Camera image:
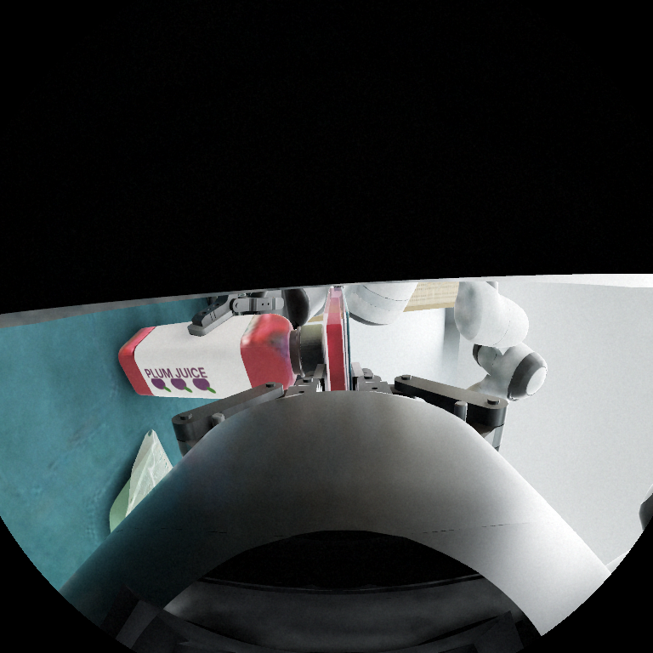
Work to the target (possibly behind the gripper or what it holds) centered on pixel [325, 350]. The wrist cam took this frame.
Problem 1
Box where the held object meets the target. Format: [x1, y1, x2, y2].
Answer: [200, 240, 430, 470]
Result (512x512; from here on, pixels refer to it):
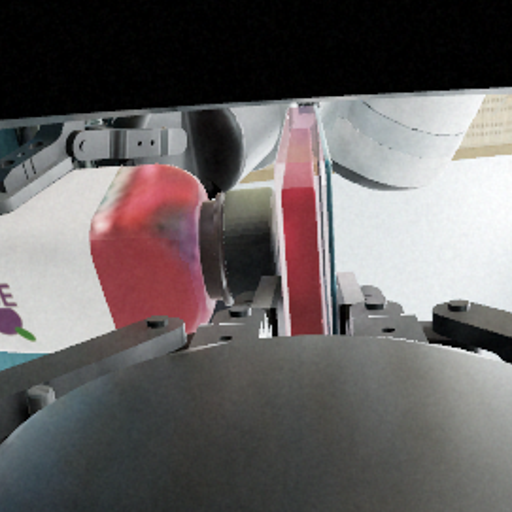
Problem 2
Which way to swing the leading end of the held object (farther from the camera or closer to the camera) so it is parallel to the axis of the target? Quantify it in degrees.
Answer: 0°
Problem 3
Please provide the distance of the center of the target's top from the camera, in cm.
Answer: 21.1 cm
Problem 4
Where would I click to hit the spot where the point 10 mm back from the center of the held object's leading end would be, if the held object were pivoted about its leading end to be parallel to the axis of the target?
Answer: (317, 243)
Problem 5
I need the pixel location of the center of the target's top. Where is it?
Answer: (279, 245)
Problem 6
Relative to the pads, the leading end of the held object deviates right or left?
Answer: Left
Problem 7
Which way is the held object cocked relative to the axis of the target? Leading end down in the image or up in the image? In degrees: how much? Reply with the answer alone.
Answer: 1° up
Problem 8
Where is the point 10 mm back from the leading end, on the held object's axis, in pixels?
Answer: (317, 243)
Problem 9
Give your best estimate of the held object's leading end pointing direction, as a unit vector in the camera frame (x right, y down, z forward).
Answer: [-1.00, 0.06, 0.05]
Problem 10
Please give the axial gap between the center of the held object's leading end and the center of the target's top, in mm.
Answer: 3.9
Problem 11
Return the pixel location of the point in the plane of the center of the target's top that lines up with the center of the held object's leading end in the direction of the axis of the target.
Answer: (279, 245)
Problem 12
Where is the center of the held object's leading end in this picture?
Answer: (290, 245)
